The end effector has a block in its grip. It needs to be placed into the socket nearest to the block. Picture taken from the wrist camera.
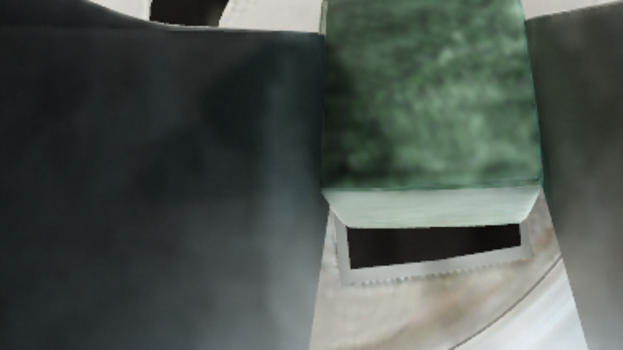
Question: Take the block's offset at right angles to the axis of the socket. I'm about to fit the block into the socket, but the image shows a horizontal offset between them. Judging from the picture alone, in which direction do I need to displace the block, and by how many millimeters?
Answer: Left, 1.8 mm.

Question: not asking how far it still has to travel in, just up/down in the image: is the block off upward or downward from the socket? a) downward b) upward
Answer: b

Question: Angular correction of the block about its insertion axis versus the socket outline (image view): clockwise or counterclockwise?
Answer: counterclockwise
